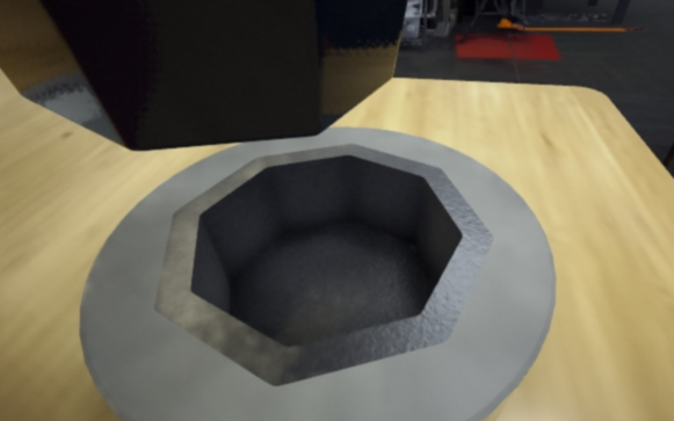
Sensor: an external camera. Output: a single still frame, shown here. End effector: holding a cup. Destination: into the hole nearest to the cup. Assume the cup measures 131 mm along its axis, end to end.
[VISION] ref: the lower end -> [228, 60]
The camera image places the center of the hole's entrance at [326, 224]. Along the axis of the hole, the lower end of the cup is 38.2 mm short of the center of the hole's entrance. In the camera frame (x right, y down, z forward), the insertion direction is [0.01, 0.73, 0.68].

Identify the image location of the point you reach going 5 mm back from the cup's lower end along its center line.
[221, 27]

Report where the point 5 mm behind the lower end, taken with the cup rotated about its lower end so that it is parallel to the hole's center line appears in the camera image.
[219, 26]

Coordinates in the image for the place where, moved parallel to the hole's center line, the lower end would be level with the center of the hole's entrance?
[273, 230]

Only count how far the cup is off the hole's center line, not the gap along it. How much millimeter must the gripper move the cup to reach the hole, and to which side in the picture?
12.6 mm to the right

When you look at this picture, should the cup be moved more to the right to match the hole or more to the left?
right

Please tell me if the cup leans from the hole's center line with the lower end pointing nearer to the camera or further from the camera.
further

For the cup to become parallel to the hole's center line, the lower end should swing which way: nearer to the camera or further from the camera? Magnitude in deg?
nearer, 5 deg
